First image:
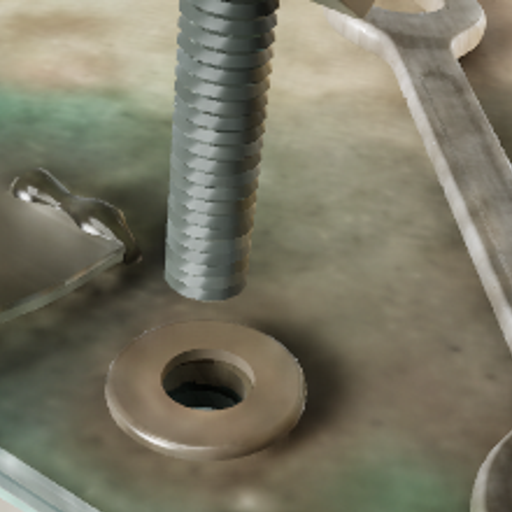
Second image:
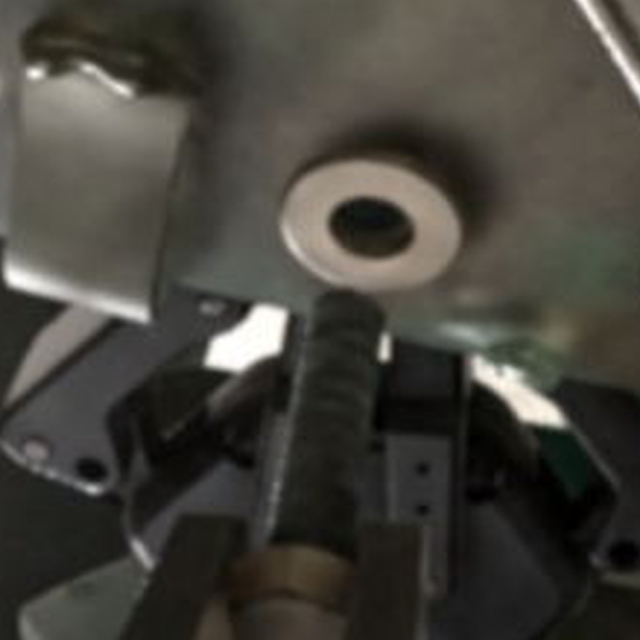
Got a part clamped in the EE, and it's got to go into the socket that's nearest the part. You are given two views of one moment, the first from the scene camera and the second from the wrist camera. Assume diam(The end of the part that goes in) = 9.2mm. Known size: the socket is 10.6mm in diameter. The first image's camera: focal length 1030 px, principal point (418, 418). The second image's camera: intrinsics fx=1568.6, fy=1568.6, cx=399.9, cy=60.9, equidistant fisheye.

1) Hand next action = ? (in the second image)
Tilt the part's back end 2 degrees to the far side, pivoting on its leading end. Move the part 0.06 cm right. Then slide it straight in.
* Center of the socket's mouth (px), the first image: (208, 379)
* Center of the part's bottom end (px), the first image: (205, 281)
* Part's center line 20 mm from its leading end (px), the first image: (219, 118)
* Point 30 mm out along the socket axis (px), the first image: (213, 161)
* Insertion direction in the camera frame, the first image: [-0.16, 0.71, 0.68]
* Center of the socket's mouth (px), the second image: (371, 228)
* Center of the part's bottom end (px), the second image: (348, 311)
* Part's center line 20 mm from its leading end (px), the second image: (326, 439)
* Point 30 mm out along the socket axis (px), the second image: (331, 412)
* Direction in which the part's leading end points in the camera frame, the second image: [0.09, -0.58, 0.81]
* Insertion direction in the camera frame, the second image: [0.13, -0.61, 0.78]
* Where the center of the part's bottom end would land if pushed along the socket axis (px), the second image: (366, 228)
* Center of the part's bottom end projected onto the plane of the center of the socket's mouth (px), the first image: (203, 377)
